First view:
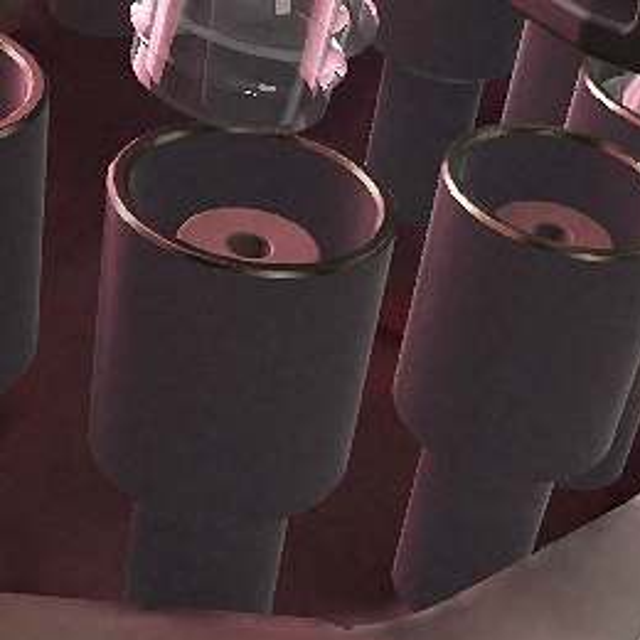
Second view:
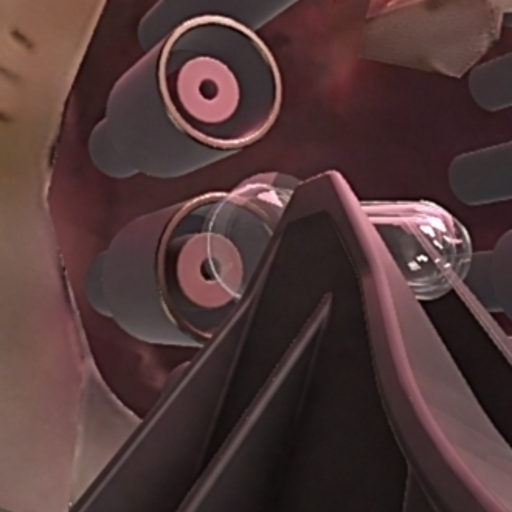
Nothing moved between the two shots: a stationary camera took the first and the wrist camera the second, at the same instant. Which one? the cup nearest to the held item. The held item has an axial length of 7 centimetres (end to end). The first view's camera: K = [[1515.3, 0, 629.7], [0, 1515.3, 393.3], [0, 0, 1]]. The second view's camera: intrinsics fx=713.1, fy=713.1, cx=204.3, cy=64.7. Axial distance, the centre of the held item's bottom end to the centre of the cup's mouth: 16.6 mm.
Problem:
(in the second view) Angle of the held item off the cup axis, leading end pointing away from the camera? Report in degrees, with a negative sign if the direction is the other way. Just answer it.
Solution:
1
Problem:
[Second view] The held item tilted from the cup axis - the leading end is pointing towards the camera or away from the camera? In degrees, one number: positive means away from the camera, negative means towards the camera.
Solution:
1
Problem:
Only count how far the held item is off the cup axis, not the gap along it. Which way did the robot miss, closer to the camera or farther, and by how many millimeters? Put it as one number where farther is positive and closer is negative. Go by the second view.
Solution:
-1.4 mm
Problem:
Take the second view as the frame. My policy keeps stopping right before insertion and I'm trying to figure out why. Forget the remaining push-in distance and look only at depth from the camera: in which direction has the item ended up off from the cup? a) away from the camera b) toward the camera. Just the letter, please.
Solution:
b
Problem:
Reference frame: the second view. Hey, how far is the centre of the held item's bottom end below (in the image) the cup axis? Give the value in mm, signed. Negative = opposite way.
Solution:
-5.2
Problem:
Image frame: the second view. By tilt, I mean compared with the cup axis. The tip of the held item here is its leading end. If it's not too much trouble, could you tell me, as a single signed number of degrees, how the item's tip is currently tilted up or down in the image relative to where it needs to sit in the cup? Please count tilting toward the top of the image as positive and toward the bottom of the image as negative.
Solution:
+6°
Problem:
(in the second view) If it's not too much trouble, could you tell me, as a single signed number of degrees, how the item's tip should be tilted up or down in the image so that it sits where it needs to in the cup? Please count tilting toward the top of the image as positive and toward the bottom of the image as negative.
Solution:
-6°
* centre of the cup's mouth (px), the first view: (257, 190)
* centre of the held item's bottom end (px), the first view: (231, 78)
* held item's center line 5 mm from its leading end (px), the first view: (239, 45)
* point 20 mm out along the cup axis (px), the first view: (276, 59)
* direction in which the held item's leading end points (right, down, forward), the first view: [-0.36, 0.74, 0.57]
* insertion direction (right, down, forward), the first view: [-0.27, 0.77, 0.58]
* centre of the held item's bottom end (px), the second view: (248, 242)
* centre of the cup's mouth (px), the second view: (225, 267)
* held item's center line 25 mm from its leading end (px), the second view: (304, 244)
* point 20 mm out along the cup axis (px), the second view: (263, 262)
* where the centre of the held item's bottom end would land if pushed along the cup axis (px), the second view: (217, 248)
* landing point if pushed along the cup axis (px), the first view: (217, 187)
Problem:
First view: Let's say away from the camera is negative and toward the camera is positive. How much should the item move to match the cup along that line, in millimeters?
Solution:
-0.9 mm
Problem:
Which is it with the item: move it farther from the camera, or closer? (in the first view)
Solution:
Move it farther from the camera, 0.9 mm.
